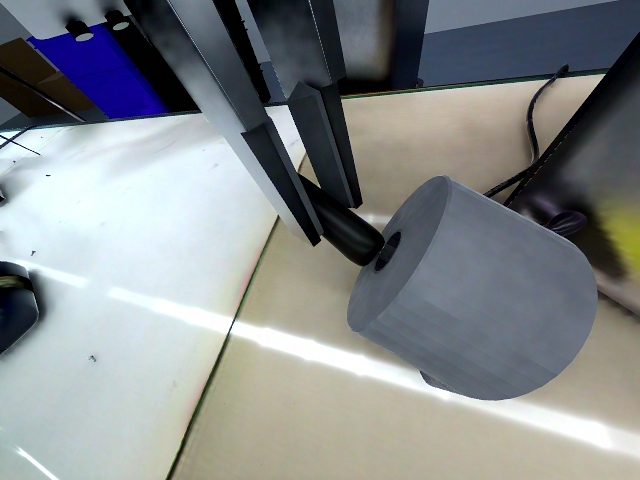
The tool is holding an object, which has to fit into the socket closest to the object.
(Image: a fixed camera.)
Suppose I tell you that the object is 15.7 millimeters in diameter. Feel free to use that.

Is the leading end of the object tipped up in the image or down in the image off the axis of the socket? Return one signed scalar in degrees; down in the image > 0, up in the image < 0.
10

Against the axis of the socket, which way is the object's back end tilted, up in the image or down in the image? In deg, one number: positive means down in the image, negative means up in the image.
-10

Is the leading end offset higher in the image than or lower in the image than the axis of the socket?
lower

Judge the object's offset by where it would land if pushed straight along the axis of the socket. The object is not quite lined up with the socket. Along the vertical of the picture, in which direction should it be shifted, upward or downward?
Upward

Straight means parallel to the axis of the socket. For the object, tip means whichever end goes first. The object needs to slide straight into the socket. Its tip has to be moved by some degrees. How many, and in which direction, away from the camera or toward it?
19 degrees, away from the camera.
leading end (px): [375, 255]
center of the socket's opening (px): [387, 251]
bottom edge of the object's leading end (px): [364, 269]
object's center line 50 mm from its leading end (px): [288, 184]
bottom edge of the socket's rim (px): [375, 271]
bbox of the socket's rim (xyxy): [375, 231, 400, 271]
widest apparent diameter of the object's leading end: 36 px
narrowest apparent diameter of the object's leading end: 4 px
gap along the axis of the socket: 2.7 mm
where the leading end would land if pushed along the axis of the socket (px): [382, 259]
